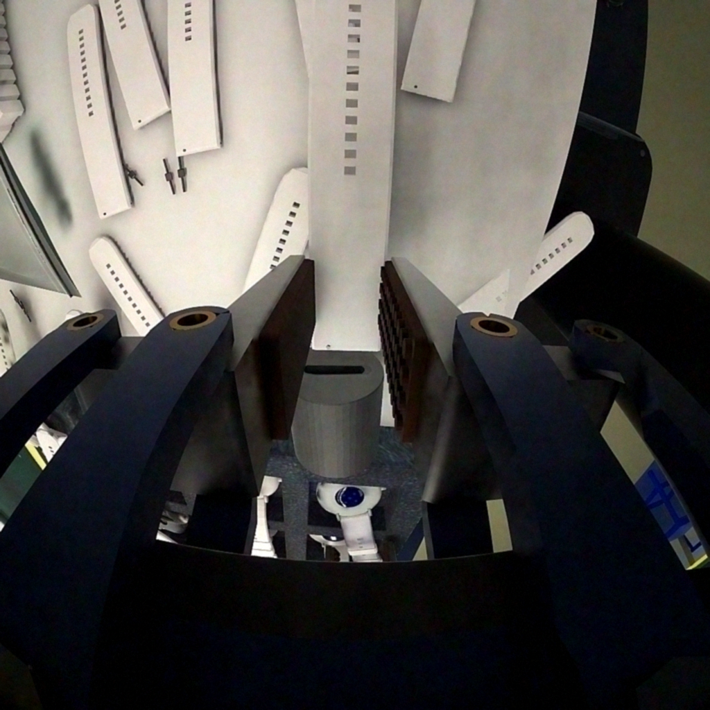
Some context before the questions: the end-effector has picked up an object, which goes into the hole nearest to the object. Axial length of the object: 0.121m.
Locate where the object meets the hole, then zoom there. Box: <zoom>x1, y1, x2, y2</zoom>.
<zoom>110, 80, 500, 470</zoom>
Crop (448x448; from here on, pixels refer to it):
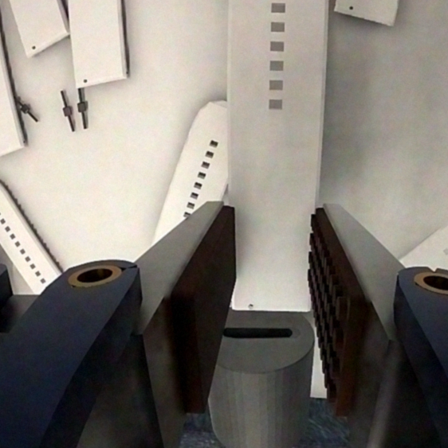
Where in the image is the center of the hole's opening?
(257, 333)
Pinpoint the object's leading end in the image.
(271, 309)
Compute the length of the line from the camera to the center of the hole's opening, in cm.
12.9 cm
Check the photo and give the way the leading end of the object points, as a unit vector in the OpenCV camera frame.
[-0.03, 0.82, 0.57]
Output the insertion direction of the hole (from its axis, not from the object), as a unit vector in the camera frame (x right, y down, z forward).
[-0.01, 0.82, 0.57]
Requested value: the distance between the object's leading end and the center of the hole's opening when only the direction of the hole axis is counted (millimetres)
15.8
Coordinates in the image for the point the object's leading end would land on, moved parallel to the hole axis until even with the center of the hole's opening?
(271, 352)
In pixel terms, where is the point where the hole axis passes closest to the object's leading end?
(255, 291)
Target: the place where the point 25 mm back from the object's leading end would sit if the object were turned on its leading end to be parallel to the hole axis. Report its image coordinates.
(271, 225)
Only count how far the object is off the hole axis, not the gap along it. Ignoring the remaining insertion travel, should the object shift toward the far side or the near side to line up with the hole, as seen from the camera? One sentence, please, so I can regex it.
It should shift toward the far side.
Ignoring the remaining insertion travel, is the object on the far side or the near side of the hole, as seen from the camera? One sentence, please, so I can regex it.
It is on the near side.
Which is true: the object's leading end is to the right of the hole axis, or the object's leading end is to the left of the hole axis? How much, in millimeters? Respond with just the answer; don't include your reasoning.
4.3 mm right
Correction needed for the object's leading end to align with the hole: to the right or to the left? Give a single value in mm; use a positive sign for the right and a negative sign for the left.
-4.3
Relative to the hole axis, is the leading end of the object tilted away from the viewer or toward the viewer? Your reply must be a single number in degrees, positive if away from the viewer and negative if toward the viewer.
0
